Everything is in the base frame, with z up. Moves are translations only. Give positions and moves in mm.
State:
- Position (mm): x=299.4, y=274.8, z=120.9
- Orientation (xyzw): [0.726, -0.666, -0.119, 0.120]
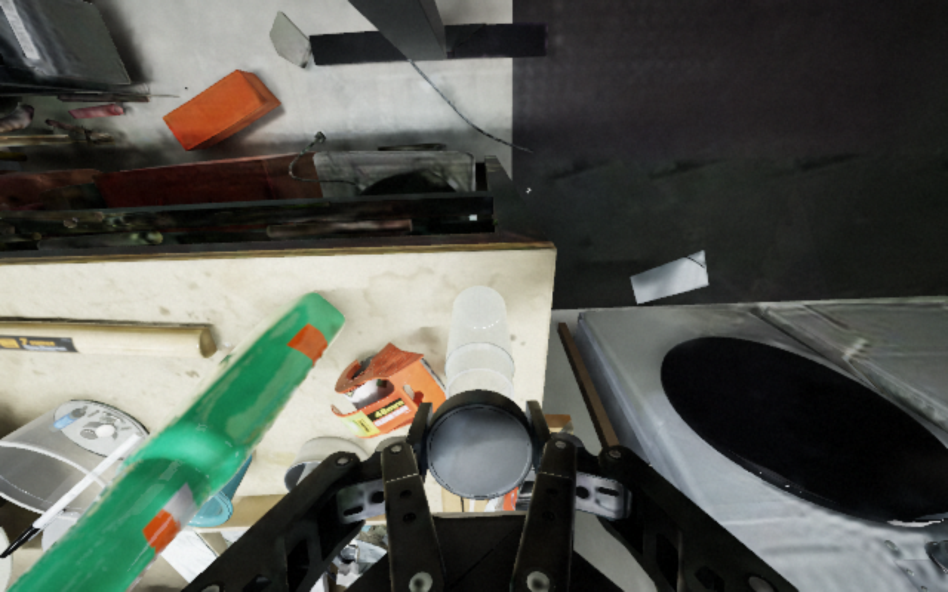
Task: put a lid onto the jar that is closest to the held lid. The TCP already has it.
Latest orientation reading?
[0.726, -0.666, -0.119, 0.120]
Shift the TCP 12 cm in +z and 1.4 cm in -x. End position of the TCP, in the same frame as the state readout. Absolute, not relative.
x=285.4, y=274.8, z=240.9
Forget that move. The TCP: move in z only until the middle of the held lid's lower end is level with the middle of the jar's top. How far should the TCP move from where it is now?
x=0.0, y=0.0, z=-33.2
